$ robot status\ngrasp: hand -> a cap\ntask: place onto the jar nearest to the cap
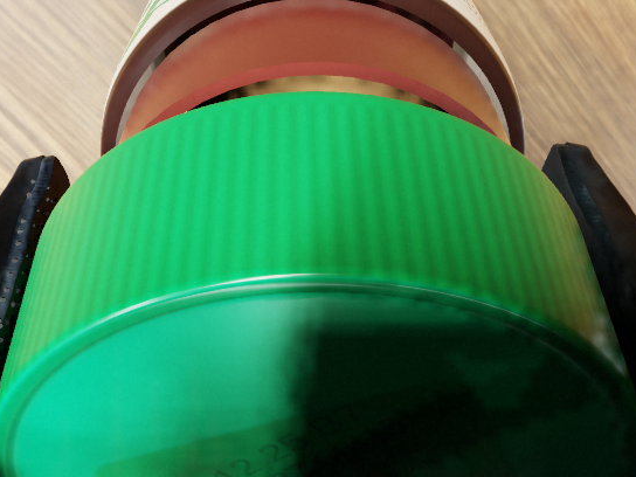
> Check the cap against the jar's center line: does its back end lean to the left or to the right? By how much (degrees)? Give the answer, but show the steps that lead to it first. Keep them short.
Leading end at (308, 308)
20 mm back along its center line: (312, 455)
If it were straight, that would be at (311, 433)
The difference has a component of 1.0 px to the right
At about 9.44 px/mm, that's 1.0 / 9.44 = 0.1 mm
Its back end leans asin(0.1 / 20) = 0° that way
Answer: 0 degrees
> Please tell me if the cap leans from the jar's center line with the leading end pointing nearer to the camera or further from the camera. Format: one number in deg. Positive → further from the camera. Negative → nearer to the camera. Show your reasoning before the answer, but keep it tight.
If it were straight, the cap would be seen about 40° from end-on
It's seen about 51° from end-on
Its back end leans 51 - 40 = 11° further from the camera, so its leading end points nearer to the camera
Answer: -11
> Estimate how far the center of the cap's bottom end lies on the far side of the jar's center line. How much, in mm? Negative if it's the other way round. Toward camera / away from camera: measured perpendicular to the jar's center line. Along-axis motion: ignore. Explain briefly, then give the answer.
Leading end at (308, 308), jar at (314, 266)
Gap along the axis ≈ 7.7 mm
Pushed straight on, it lands at (308, 270)
Its miss has a component of 4.2 px further from the camera
Scale that way ≈ 6.04 px/mm
Offset = 4.2 / 6.04 = 0.7 mm
Answer: 0.7
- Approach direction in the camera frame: [0.02, -0.49, 0.87]
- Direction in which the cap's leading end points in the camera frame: [0.01, -0.64, 0.77]
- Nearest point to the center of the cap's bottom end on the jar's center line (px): (315, 304)
